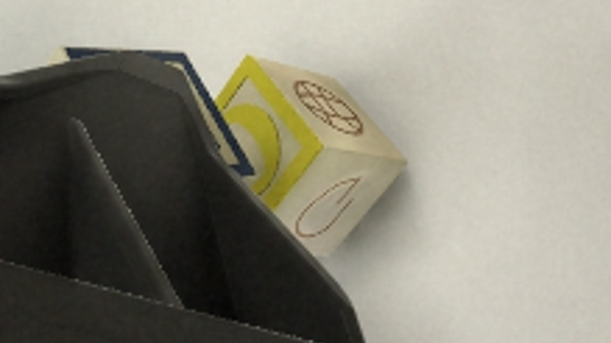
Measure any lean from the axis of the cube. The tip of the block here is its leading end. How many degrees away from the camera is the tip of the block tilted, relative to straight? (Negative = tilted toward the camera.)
5°
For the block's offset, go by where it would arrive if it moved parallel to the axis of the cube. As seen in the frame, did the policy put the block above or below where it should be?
Below
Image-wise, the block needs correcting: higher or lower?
Higher
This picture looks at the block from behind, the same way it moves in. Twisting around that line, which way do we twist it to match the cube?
Counterclockwise.
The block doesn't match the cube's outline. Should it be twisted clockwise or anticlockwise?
anticlockwise
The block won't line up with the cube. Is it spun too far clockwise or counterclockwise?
It's spun 12° too far clockwise.
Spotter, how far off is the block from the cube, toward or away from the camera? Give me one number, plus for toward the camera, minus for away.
+2.0 mm
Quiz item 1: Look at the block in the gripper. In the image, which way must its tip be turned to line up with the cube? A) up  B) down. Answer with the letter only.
B
